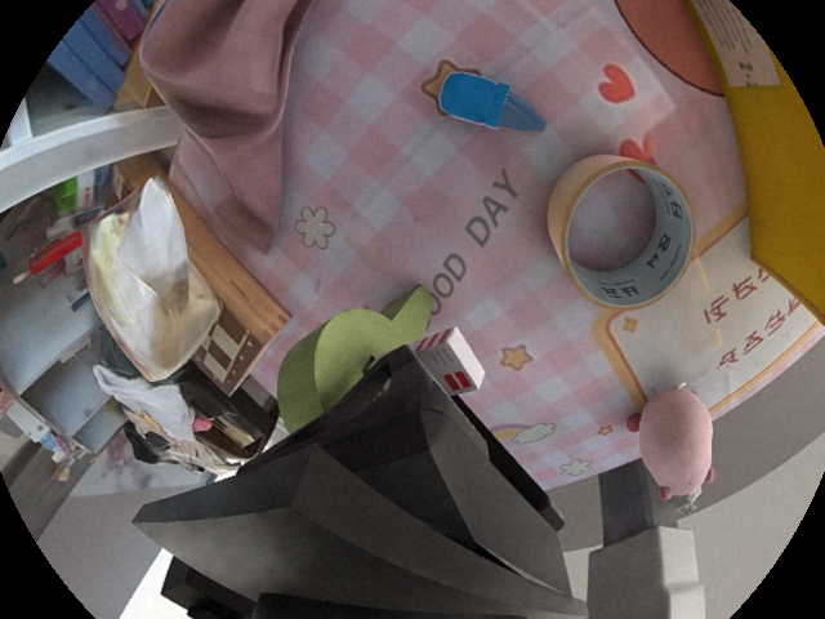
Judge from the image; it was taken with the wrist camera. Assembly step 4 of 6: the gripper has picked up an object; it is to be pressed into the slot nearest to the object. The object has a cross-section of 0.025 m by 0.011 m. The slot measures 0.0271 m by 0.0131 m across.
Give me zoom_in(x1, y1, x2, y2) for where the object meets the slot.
zoom_in(310, 280, 480, 450)
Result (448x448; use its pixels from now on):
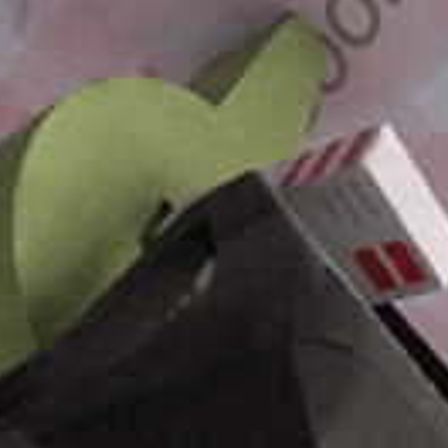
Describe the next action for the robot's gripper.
Swing the object's tail end 5.3 degrees up in the image and 5.6 degrees away from the camera, pivoting on its leading end. Turn it 5.8 degrees counterclockwise, as seen from its tail end. Then push it straight in.
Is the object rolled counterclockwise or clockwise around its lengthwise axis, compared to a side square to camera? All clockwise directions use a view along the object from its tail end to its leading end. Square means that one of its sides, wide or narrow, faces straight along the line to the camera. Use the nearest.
counterclockwise
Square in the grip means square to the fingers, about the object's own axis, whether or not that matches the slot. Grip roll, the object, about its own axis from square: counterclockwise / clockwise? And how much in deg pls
clockwise, 5.5 degrees
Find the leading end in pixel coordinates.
(207, 265)
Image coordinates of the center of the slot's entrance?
(198, 269)
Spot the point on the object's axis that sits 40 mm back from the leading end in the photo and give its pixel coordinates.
(386, 215)
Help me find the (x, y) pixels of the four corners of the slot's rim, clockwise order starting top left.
(164, 196), (253, 292), (233, 341), (137, 242)
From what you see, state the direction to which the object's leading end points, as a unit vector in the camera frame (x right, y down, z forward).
[-0.73, 0.33, 0.60]
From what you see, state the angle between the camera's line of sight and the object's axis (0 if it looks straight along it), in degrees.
44.4 degrees
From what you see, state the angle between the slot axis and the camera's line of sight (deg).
49.0 degrees
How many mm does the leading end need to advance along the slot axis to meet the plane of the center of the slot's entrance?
2.8 mm
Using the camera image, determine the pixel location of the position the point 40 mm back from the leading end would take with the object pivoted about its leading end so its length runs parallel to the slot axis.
(388, 188)
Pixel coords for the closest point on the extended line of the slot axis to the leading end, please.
(209, 265)
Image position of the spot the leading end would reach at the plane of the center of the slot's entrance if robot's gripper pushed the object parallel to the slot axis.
(197, 269)
